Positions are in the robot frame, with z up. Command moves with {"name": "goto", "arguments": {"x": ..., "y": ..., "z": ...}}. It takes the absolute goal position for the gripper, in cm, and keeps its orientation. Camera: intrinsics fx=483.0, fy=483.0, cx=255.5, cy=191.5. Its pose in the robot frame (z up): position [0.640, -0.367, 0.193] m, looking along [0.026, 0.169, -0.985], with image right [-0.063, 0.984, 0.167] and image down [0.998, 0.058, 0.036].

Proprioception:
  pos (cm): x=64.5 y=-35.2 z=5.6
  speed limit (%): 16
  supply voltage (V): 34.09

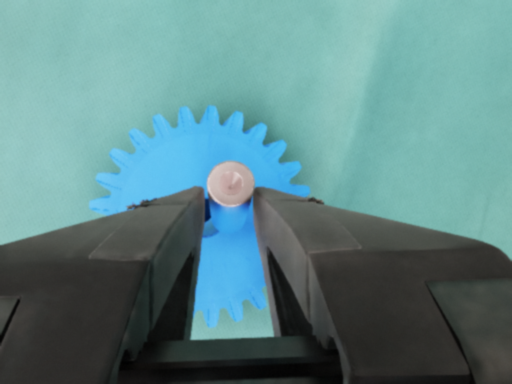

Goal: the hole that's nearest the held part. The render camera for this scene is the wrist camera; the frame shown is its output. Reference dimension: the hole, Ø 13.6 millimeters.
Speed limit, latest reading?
16%

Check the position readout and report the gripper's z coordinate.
5.6

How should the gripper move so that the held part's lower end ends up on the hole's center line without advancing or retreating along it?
{"name": "goto", "arguments": {"x": 64.6, "y": -36.0, "z": 5.6}}

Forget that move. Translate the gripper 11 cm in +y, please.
{"name": "goto", "arguments": {"x": 64.5, "y": -24.2, "z": 5.6}}
